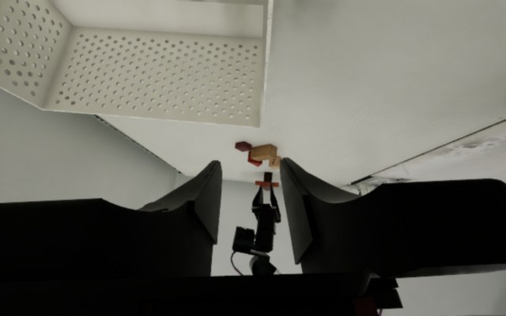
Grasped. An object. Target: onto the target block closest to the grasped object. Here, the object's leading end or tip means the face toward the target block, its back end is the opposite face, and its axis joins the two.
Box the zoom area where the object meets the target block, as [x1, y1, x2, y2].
[230, 130, 330, 230]
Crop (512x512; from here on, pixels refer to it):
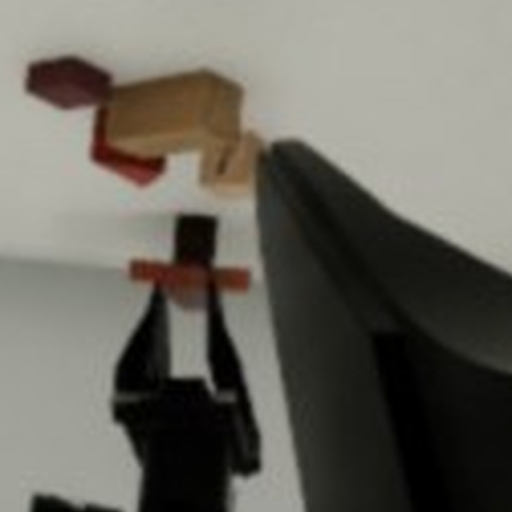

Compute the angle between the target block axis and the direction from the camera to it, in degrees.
79.4 degrees

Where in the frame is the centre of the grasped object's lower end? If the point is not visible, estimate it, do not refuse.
[191, 279]

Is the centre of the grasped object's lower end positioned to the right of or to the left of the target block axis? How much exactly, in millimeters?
Hard to tell from this view: somewhere between 4 mm left and 8 mm right. A closer look or another angle would help.

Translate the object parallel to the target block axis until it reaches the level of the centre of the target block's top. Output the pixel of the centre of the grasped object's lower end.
[193, 258]

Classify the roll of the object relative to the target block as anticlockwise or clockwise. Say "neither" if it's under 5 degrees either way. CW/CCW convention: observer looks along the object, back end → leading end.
anticlockwise

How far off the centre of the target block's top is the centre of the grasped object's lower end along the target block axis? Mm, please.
Unclear from this far: probably 0 to 39 mm. A closer look would settle it.

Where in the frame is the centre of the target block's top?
[193, 259]

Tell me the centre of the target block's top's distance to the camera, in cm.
81.6 cm

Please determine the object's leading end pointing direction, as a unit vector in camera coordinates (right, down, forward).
[0.01, -0.95, 0.32]
